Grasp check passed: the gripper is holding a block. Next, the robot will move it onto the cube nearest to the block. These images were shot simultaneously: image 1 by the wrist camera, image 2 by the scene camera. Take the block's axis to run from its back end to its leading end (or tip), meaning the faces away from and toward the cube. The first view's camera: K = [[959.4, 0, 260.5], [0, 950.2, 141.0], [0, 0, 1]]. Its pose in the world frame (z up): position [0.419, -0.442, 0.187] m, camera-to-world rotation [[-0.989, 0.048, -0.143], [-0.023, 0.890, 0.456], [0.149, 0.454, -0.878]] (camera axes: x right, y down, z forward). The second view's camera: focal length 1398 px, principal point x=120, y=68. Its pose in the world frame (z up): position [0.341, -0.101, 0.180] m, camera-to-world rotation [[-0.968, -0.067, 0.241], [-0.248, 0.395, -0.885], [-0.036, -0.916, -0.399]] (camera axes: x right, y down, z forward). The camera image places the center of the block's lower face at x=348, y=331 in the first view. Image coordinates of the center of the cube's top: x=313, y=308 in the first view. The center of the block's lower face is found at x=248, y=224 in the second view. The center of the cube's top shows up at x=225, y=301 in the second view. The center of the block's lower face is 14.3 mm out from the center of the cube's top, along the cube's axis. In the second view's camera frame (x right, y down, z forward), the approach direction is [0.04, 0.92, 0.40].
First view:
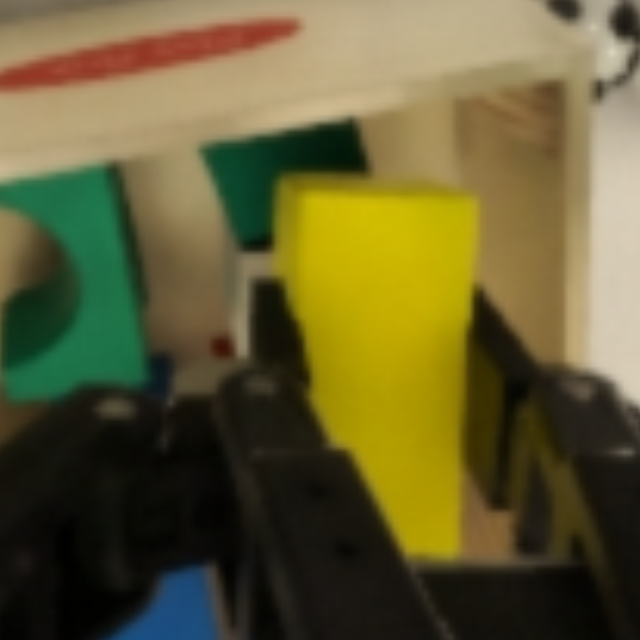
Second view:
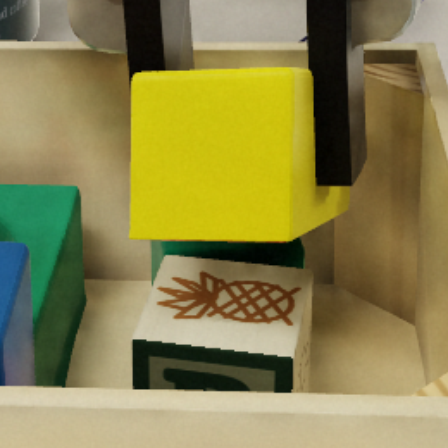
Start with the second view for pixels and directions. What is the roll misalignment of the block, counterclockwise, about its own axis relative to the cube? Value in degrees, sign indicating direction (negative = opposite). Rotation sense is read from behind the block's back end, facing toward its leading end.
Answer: -3
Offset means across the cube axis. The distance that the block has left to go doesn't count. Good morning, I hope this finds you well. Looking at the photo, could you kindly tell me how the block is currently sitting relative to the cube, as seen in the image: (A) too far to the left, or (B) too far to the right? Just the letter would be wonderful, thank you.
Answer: B
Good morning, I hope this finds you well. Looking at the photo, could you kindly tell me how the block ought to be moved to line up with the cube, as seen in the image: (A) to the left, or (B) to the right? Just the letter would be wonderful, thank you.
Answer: A
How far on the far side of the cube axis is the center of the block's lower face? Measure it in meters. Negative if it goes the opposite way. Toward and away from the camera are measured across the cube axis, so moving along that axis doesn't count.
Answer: 0.0044
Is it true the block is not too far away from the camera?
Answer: No
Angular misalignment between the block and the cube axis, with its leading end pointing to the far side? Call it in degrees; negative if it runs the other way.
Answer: -24
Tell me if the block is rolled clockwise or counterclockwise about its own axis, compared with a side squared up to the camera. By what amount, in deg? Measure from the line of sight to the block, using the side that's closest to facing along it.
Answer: Clockwise, 13 degrees
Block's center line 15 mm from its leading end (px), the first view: x=361, y=353
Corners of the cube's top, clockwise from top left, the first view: x=239, y=250, x=393, y=240, x=381, y=361, x=237, y=373
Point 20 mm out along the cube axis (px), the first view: x=334, y=373
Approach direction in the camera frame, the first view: [-0.15, -0.45, 0.88]
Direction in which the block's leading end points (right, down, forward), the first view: [-0.06, -0.06, 1.00]
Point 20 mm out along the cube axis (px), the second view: x=224, y=209
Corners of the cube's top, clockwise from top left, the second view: x=163, y=251, x=316, y=267, x=294, y=357, x=126, y=338
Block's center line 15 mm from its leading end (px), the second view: x=246, y=144
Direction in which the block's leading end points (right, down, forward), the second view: [0.02, 1.00, -0.01]
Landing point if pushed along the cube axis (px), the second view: x=248, y=288
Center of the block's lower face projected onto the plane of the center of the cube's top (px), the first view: x=331, y=286
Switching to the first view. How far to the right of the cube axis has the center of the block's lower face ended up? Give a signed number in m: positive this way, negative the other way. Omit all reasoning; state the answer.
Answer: 0.0050
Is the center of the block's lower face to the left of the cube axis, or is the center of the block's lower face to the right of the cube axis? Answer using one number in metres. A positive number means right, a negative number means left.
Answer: 0.0050
